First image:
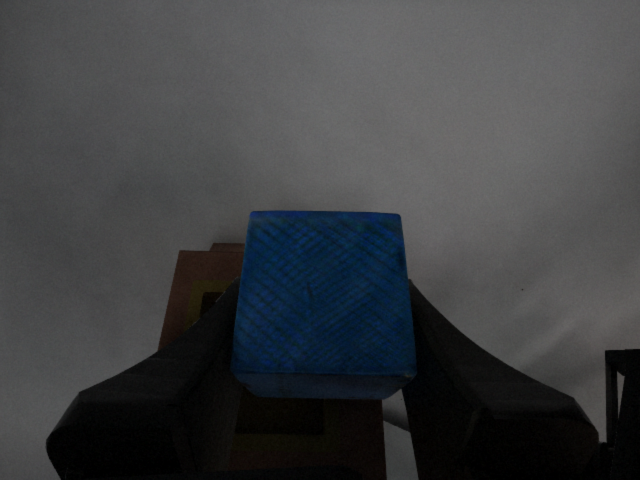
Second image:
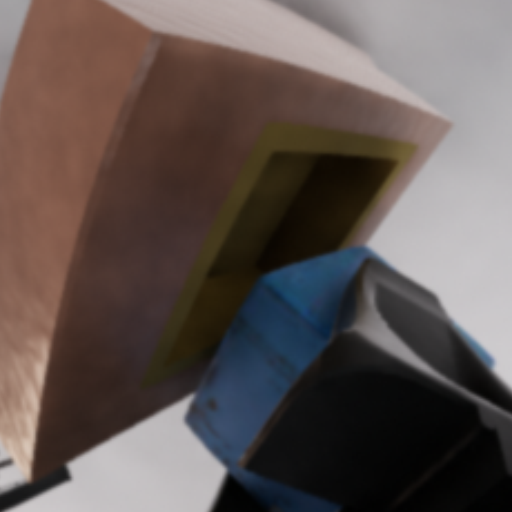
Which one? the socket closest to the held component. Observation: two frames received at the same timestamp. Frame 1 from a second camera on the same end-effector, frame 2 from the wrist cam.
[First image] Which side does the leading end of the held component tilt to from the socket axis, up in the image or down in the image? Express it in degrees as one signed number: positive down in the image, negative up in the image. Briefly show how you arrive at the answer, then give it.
Leading end at (322, 331)
30 mm back along its center line: (323, 305)
If it were straight, that would be at (324, 306)
The difference has a component of 0.6 px up in the image
At about 2.86 px/mm, that's 0.6 / 2.86 = 0.2 mm
Its back end leans asin(0.2 / 30) = 0° that way
Final answer: 0
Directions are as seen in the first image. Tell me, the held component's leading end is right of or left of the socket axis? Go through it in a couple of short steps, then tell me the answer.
Leading end at (322, 331), socket at (259, 357)
Gap along the axis ≈ 3.4 mm
Pushed straight in, it lands at (321, 333)
Its miss has a component of 61.8 px right
Scale that way ≈ 2.48 px/mm
Offset = 61.8 / 2.48 = 24.9 mm
Final answer: right
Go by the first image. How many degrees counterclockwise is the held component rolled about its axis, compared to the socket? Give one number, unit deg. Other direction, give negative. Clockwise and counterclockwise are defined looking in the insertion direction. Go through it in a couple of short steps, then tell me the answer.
Across its leading end, its midline runs from (261, 330) to (383, 332)
Matched to the socket, that would run from (261, 330) to (383, 332)
So it's rolled about 0°
Final answer: 0
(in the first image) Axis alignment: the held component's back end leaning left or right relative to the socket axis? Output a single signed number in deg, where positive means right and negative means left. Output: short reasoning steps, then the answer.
Leading end at (322, 331)
30 mm back along its center line: (323, 305)
If it were straight, that would be at (324, 306)
The difference has a component of 2.0 px left
At about 2.99 px/mm, that's 2.0 / 2.99 = 0.7 mm
Its back end leans asin(0.7 / 30) = 1° that way, so its leading end points right
Final answer: -1
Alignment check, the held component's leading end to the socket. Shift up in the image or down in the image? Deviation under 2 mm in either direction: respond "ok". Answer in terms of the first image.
down
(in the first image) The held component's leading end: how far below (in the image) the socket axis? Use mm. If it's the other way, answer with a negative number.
-9.7
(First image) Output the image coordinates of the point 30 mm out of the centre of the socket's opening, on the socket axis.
(248, 337)
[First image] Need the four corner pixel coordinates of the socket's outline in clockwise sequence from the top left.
(203, 291), (325, 294), (325, 435), (179, 432)
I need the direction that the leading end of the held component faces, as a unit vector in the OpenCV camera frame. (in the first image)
[-0.01, 0.49, 0.87]
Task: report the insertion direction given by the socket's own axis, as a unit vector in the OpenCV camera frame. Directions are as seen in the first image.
[-0.03, 0.49, 0.87]
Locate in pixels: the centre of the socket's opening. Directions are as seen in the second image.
(289, 251)
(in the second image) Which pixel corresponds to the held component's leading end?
(275, 326)
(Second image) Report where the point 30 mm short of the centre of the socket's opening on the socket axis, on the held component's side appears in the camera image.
(387, 342)
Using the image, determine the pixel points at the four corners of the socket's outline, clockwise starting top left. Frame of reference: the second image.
(273, 150), (400, 160), (298, 307), (163, 367)
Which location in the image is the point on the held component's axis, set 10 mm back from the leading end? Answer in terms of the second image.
(302, 351)
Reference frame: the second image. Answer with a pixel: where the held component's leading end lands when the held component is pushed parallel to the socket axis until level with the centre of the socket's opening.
(266, 318)
